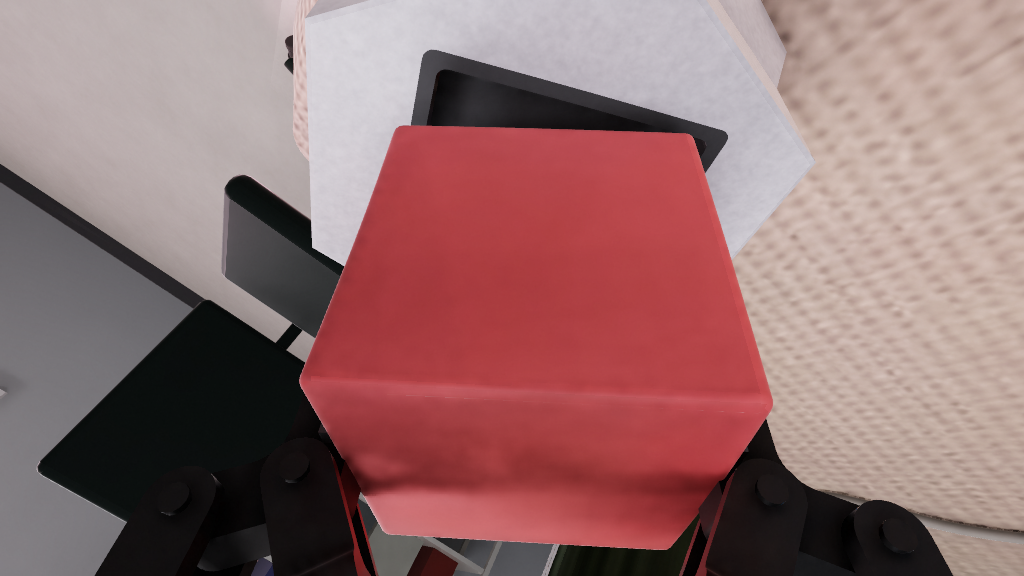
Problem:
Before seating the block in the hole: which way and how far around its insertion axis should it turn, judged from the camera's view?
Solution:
clockwise 15°
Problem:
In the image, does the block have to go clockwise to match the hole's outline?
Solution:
Yes.
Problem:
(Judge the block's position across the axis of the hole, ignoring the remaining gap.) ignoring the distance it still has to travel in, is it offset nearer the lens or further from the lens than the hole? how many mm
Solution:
nearer the lens, 6.3 mm
